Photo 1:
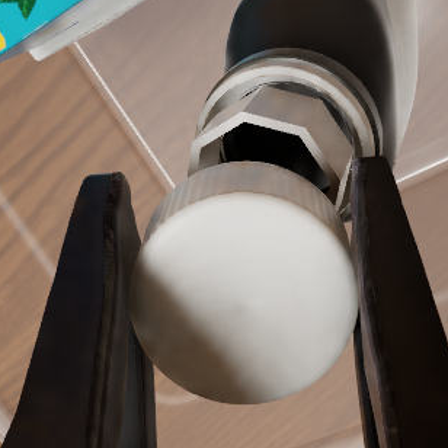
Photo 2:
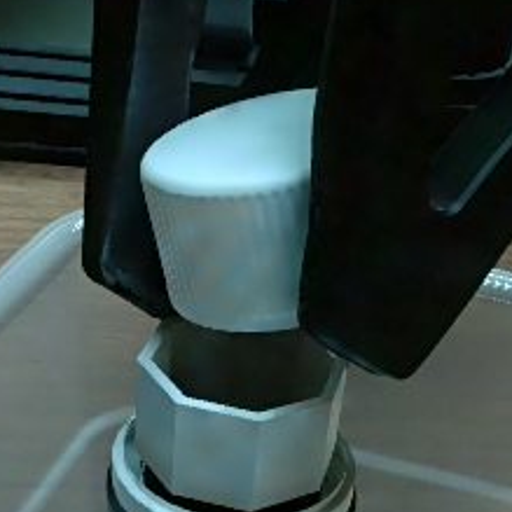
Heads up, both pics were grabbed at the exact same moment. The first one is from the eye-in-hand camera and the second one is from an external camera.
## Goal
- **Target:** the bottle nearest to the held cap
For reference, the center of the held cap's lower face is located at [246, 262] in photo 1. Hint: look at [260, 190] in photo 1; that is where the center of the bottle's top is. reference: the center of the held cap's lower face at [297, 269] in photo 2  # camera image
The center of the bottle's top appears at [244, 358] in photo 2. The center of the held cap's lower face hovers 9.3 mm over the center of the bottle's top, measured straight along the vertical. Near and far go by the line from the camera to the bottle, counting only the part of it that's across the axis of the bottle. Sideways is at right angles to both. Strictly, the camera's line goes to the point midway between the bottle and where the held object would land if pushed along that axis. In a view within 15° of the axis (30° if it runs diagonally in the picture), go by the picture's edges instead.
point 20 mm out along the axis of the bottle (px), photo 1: [222, 253]
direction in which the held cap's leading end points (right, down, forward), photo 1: [-0.07, -0.29, 0.96]
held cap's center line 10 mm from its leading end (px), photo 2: [280, 185]
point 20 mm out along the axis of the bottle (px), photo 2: [260, 196]
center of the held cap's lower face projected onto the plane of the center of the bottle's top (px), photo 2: [289, 340]
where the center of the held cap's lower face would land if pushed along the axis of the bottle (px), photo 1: [262, 232]

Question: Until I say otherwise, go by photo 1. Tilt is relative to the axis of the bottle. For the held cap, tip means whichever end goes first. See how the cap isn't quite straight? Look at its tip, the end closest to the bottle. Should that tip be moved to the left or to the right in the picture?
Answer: Right

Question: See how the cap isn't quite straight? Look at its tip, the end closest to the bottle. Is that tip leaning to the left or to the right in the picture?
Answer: Left

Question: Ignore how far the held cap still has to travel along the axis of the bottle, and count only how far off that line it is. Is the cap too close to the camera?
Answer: No.

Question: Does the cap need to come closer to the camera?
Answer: Yes.

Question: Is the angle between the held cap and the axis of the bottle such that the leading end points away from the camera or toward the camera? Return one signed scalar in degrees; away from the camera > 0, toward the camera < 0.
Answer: 15.4

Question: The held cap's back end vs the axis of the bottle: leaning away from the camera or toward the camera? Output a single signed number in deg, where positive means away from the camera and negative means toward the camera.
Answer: -15.4

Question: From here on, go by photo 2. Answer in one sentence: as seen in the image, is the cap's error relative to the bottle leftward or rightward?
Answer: Its error is rightward.

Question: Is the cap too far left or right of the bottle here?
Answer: right
